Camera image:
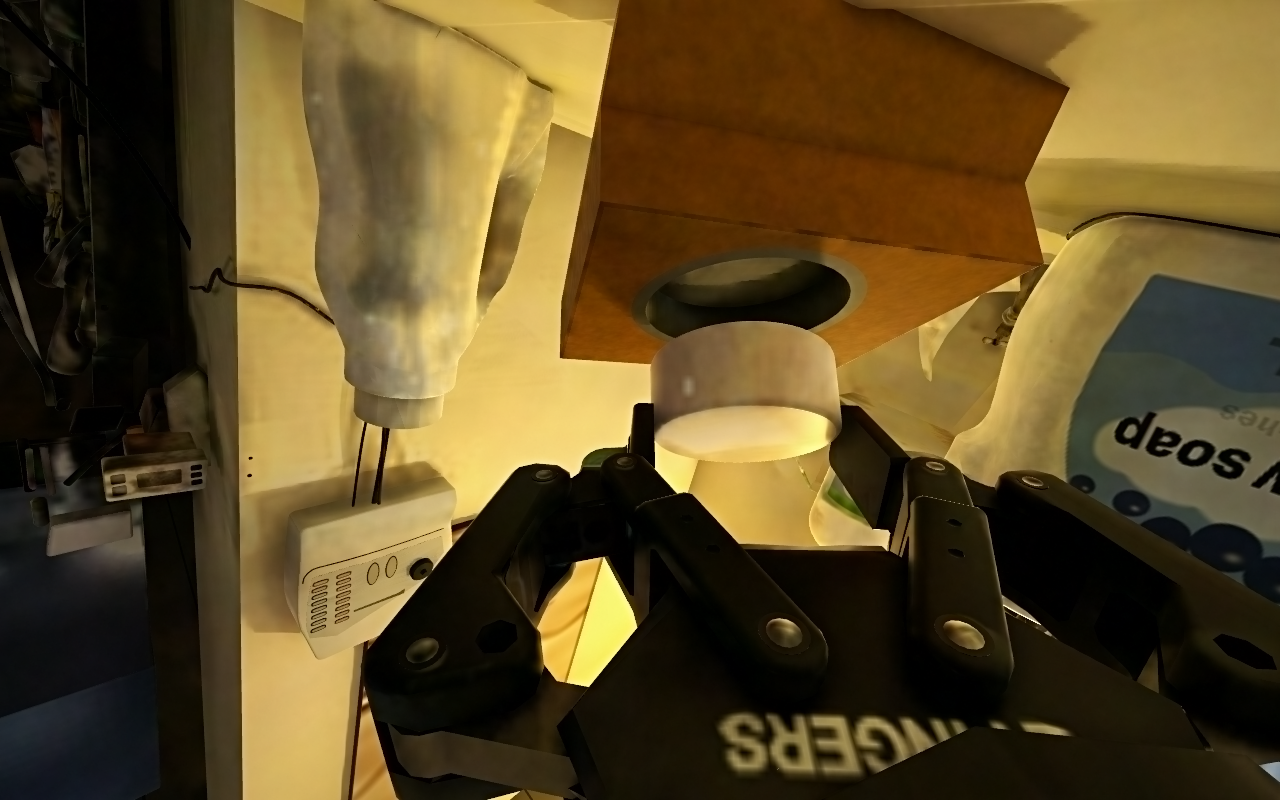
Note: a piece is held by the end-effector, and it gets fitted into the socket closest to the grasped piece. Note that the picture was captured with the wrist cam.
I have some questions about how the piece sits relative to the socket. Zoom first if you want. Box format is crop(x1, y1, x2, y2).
crop(560, 120, 980, 540)
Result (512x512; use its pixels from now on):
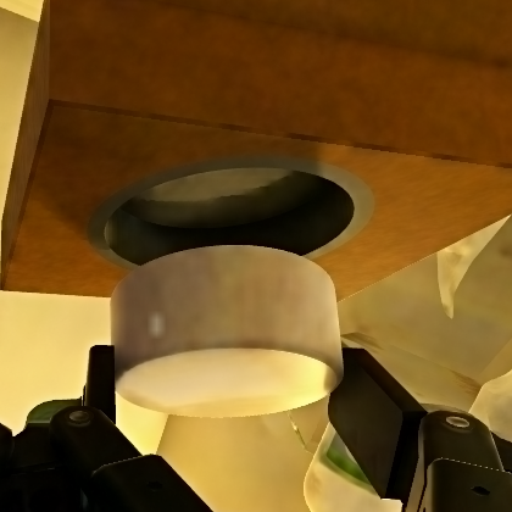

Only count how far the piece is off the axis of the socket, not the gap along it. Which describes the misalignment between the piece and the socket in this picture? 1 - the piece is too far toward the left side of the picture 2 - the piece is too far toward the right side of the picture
1

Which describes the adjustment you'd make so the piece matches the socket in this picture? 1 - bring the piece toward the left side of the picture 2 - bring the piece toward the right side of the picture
2

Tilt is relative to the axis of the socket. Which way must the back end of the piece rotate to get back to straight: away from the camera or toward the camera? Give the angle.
Away from the camera, 8°

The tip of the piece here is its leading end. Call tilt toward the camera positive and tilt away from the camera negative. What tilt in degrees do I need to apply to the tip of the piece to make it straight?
+8°

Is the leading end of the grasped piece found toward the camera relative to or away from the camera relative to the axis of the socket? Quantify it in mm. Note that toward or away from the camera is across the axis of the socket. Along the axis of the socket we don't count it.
Away, 12 mm

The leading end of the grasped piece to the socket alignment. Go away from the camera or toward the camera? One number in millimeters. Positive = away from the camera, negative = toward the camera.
-12
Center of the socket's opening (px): (224, 231)
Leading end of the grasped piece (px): (218, 299)
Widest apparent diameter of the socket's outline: 251 px
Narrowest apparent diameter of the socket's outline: 103 px
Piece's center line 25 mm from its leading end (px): (223, 383)
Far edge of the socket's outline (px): (226, 272)
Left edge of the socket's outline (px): (106, 243)
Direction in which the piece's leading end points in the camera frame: [0.02, -0.92, 0.39]
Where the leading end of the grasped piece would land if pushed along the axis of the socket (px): (215, 249)
